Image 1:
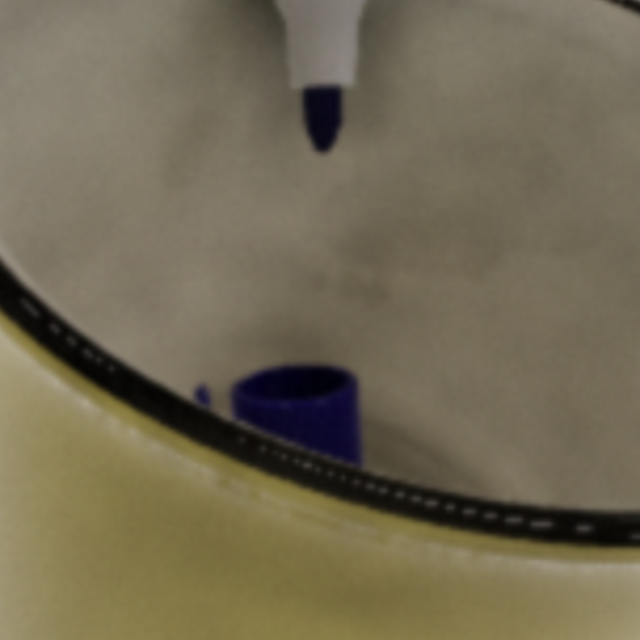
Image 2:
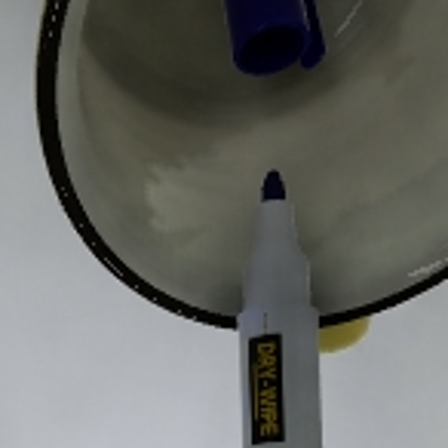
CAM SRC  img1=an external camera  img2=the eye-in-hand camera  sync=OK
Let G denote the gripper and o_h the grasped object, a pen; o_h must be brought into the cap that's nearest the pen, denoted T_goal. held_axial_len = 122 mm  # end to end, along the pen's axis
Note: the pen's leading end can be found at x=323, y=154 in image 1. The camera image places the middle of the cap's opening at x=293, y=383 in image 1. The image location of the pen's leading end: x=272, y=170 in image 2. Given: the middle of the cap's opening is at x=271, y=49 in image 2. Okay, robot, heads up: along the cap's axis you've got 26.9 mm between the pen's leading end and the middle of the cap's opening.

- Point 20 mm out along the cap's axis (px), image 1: x=279, y=219
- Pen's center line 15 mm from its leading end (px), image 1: x=321, y=17
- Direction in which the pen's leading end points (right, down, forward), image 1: [0.02, 0.98, 0.18]
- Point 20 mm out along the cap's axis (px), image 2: x=289, y=141
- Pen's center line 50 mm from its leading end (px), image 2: x=281, y=426
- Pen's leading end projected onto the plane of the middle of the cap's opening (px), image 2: x=248, y=44
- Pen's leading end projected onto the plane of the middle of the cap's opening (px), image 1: x=340, y=378
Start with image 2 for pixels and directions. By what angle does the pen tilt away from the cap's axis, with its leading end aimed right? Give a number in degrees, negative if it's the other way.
8
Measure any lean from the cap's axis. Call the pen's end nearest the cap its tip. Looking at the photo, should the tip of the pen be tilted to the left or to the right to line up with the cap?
To the left.
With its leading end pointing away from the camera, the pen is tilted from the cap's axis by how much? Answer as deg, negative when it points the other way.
-3
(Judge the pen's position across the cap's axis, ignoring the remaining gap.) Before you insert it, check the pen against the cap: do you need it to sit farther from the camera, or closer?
Farther
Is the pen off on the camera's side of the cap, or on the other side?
the camera's side
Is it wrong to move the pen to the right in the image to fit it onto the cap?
No
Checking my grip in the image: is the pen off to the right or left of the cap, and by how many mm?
Left, 4.2 mm
